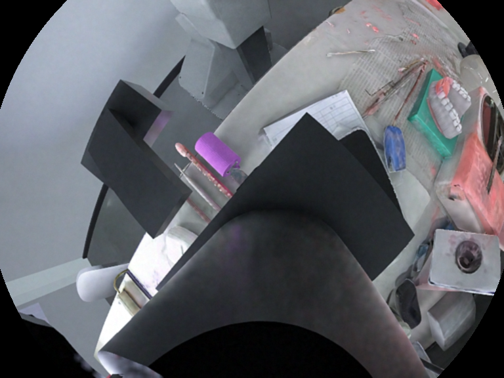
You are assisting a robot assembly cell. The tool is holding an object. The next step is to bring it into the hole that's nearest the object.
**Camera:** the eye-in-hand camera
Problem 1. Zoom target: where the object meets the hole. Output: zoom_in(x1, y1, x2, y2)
zoom_in(170, 110, 270, 210)
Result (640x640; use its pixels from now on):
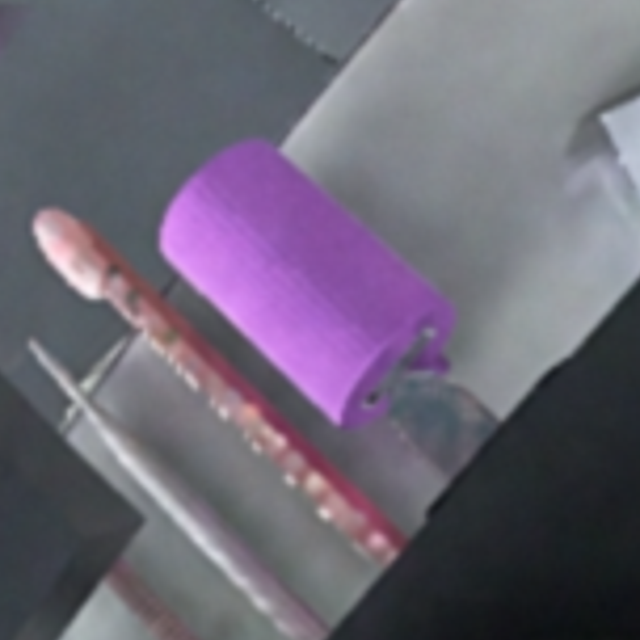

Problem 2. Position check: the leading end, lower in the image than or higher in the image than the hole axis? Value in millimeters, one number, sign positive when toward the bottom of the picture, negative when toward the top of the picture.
+1.6

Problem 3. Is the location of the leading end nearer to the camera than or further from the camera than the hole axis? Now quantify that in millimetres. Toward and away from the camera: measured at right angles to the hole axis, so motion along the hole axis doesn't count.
Hard to tell from this view: probably between 12.0 mm nearer and 2.0 mm nearer. A closer look or another angle would help.

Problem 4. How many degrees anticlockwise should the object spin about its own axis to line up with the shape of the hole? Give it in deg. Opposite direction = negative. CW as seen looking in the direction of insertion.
+9

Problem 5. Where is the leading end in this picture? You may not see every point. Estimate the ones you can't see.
[396, 380]

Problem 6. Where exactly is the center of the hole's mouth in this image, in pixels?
[399, 368]

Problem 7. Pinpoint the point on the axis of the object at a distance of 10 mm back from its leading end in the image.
[444, 425]

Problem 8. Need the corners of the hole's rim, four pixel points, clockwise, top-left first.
[424, 330], [435, 333], [374, 404], [362, 403]

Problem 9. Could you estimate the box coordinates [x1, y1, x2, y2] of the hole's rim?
[362, 330, 435, 404]

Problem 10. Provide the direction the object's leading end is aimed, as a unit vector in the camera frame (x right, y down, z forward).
[-0.72, -0.68, 0.14]

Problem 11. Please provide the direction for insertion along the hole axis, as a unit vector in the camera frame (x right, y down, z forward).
[-0.72, -0.68, 0.13]

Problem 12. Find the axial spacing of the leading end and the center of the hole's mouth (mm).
2.5 mm

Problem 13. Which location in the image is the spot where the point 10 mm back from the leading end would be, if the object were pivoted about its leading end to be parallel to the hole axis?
[445, 425]

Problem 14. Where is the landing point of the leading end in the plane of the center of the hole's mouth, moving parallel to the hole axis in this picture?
[384, 369]

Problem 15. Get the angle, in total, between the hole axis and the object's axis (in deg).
0 deg
